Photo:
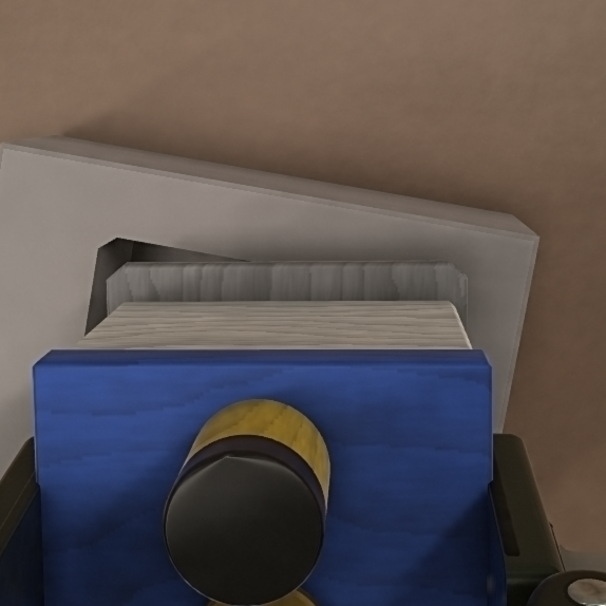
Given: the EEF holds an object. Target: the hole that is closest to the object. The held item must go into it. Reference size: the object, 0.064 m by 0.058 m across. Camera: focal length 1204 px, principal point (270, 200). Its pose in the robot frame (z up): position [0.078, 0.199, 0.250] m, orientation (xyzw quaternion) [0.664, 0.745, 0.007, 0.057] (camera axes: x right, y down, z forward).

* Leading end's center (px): (289, 452)
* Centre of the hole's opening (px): (233, 441)
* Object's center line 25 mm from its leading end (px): (278, 504)
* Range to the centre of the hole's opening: 22.0 cm
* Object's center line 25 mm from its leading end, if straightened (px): (278, 503)
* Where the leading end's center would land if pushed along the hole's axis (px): (294, 425)
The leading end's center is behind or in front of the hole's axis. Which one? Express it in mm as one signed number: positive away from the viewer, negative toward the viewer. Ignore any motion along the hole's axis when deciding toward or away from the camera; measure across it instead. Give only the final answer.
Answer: -6.0
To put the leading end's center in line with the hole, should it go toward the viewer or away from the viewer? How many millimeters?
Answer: Away, 6.0 mm
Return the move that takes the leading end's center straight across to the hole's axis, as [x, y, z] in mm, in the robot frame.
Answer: [4.3, -10.4, 0.0]
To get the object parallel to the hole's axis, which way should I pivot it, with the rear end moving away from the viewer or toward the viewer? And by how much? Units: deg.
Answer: 0 degrees
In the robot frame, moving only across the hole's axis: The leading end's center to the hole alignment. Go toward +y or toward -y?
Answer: -y
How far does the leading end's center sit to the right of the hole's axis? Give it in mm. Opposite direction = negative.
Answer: 9.6
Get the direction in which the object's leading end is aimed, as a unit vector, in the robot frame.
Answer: [0.00, 0.00, -1.00]
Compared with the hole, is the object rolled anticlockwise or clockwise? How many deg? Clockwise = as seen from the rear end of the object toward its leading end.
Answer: Anticlockwise, 11 degrees
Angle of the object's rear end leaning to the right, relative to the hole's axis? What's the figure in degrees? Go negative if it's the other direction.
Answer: 0
